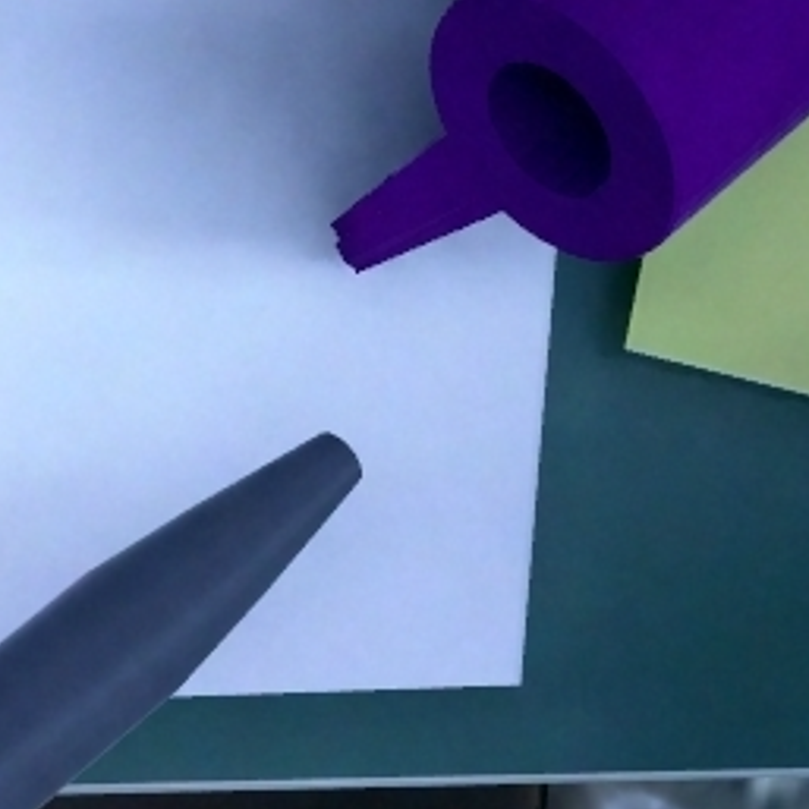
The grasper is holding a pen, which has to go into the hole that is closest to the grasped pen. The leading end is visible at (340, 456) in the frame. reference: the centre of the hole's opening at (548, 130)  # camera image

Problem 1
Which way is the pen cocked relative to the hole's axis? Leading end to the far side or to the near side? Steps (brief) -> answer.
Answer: Leading end at (340, 456)
30 mm back along its center line: (50, 699)
If it were straight, that would be at (44, 709)
The difference has a component of 10.0 px to the near side
At about 5.04 px/mm, that's 10.0 / 5.04 = 2.0 mm
Its tail end leans asin(2.0 / 30) = 4° that way, so its leading end points to the far side
Final answer: Far side

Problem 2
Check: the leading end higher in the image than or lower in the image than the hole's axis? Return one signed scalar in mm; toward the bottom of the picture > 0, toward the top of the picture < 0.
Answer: 8.5
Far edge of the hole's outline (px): (514, 161)
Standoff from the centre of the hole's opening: 30.2 mm
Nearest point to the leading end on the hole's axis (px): (266, 366)
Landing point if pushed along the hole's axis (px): (620, 217)
